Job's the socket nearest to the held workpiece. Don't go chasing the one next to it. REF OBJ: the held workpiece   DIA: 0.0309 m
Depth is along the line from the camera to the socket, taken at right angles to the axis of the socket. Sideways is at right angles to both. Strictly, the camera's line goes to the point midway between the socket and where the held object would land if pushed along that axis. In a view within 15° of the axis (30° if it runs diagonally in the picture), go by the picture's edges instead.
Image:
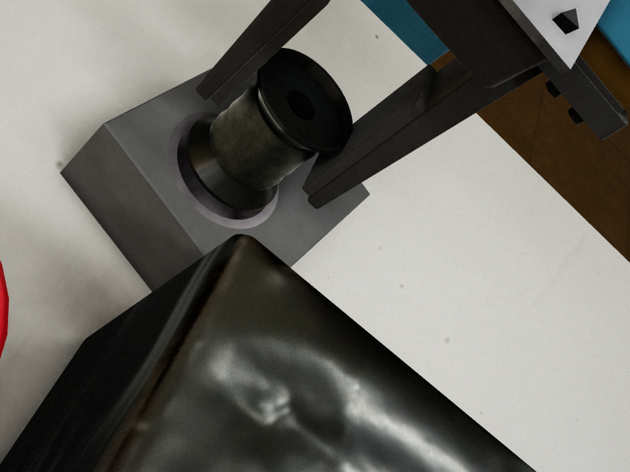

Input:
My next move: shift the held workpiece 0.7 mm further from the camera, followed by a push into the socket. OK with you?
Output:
Not yet. That move goes the wrong way. Swing the held workpiece's back end 5° nearer to the camera, pivoting on its leading end. Shift the held workpiece 0.7 mm nearer to the camera. Then slide it straight in.
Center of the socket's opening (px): (226, 169)
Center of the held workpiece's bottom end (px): (232, 163)
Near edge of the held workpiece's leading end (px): (203, 187)
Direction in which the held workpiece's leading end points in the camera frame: [-0.64, 0.43, 0.64]
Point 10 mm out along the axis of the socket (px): (245, 153)
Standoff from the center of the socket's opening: 2.9 mm
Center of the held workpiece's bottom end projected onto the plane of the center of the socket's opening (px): (227, 167)
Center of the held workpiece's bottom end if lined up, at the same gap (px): (231, 164)
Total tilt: 5°
